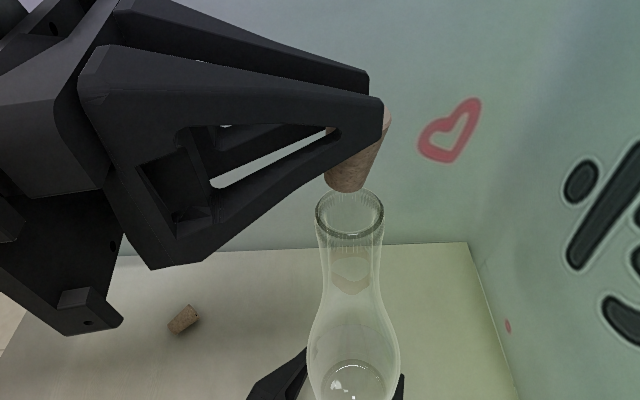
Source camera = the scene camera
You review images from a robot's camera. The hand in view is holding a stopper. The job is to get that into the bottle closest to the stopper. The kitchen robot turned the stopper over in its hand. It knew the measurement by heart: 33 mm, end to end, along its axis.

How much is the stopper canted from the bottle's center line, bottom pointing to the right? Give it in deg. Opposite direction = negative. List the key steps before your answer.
Bottom at (343, 179)
10 mm back along its center line: (348, 161)
If it were straight, that would be at (343, 161)
The difference has a component of 5.0 px to the right
At about 2.57 px/mm, that's 5.0 / 2.57 = 1.9 mm
Its back end leans asin(1.9 / 10) = 11° that way, so its bottom points to the left
=> -11
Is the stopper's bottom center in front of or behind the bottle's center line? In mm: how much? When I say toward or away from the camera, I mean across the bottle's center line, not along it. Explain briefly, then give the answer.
Bottom at (343, 179), bottle at (349, 208)
Gap along the axis ≈ 5.0 mm
Pushed straight in, it lands at (344, 187)
Its miss has a component of 21.2 px away from the viewer
Scale that way ≈ 1.82 px/mm
Offset = 21.2 / 1.82 = 11.6 mm
=> 11.6 mm behind
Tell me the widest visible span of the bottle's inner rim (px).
55
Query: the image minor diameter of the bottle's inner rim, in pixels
42
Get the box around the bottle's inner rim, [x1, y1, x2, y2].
[322, 189, 376, 230]
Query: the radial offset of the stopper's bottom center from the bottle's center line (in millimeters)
11.8
